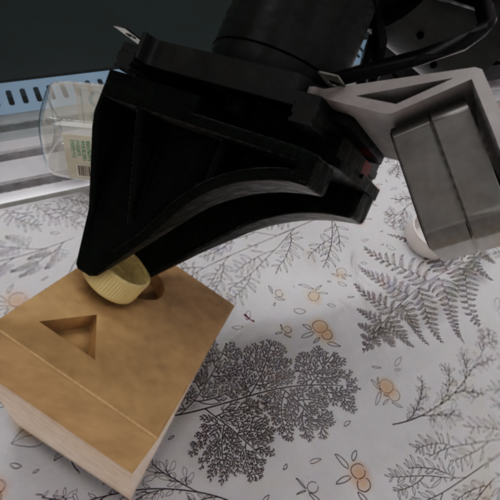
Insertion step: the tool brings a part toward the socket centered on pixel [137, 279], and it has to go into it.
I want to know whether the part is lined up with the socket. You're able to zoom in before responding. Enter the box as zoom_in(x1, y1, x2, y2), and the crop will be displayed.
zoom_in(0, 170, 250, 420)
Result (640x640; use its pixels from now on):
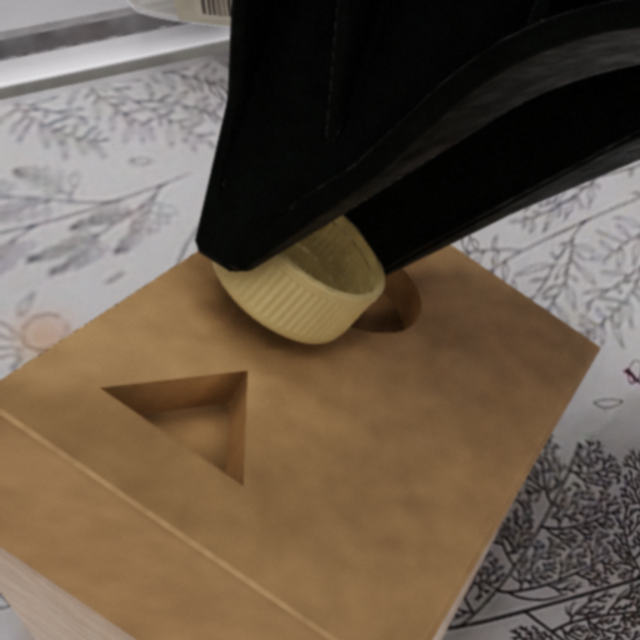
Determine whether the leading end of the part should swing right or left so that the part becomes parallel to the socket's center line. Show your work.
Leading end at (276, 288)
10 mm back along its center line: (308, 252)
If it were straight, that would be at (298, 248)
The difference has a component of 10.2 px right
At about 5.5 px/mm, that's 10.2 / 5.5 = 1.9 mm
Its back end leans asin(1.9 / 10) = 11° that way, so its leading end points left
Answer: right
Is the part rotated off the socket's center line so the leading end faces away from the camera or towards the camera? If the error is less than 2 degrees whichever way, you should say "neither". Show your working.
If it were straight, the part would be seen about 56° from end-on
It's seen about 61° from end-on
Its back end leans 61 - 56 = 5° away from the camera, so its leading end points towards the camera
Answer: towards
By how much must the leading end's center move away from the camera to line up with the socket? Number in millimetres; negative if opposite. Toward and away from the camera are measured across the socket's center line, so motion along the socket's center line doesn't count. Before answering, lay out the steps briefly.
Leading end at (276, 288), socket at (351, 279)
Gap along the axis ≈ 4.9 mm
Pushed straight in, it lands at (265, 307)
Its miss has a component of 65.0 px towards the camera
Scale that way ≈ 2.84 px/mm
Offset = 65.0 / 2.84 = 22.9 mm
Answer: 22.9
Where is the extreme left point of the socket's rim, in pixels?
(282, 242)
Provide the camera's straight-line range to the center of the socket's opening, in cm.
26.9 cm
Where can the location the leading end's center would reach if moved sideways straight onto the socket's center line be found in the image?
(362, 261)
